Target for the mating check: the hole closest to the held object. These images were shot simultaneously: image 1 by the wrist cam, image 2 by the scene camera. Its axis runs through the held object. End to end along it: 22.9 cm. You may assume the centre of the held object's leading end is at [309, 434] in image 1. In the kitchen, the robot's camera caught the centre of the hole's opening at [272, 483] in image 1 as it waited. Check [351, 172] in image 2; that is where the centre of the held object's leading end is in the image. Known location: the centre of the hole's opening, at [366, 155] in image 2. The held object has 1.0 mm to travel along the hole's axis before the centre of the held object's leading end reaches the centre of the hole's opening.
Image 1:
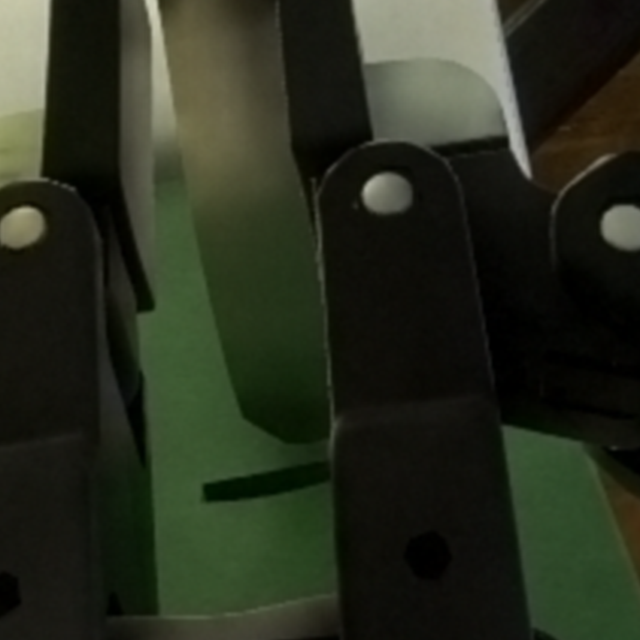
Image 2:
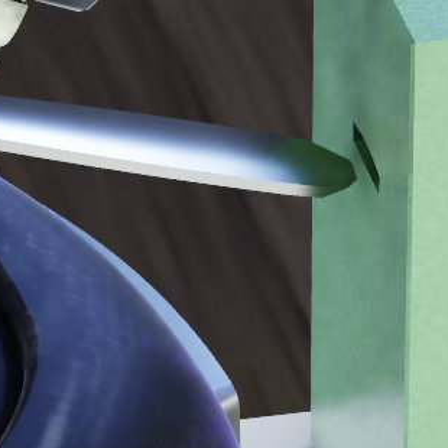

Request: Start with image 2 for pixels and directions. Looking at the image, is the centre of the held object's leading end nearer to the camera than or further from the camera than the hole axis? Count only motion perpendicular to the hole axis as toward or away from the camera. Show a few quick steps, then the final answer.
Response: Image 2: leading end at [351, 172], hole at [366, 155]
Image 1: leading end at [309, 434], hole at [272, 483]
Let g be the gap along the axis, d the offset away from image 2's camera, and s the offset downward in image 2
s ≈ 2.5 mm
In image 2 it looks 2.5 mm out along the axis: 0.98 g + 0.2 d = 2.5
In image 1 it looks 6.1 mm across the axis (right is positive): 0.91 d - 0.42 s = 6.1
Solving: g = 0.9 mm, d = 7.9 mm
So: Further
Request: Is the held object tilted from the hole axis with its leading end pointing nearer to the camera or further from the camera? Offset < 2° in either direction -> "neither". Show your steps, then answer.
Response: If it were straight, the held object would be seen about 79° from end-on
It's seen about 73° from end-on
Its back end leans 79 - 73 = 6° nearer to the camera, so its leading end points further from the camera
So: Further
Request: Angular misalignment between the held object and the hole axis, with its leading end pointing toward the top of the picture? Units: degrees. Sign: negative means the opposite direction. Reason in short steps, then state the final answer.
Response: Leading end at [351, 172]
50 mm back along its center line: [49, 128]
If it were straight, that would be at [41, 205]
The difference has a component of 75.0 px toward the top of the picture
At about 6.39 px/mm, that's 75.0 / 6.39 = 11.7 mm
Its back end leans asin(11.7 / 50) = 14° that way, so its leading end points toward the bottom of the picture
So: -14
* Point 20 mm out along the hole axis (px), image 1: [240, 341]
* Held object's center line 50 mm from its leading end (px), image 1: [247, 144]
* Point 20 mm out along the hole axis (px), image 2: [241, 168]
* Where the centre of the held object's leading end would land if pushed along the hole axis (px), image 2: [357, 172]
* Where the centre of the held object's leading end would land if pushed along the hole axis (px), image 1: [310, 441]
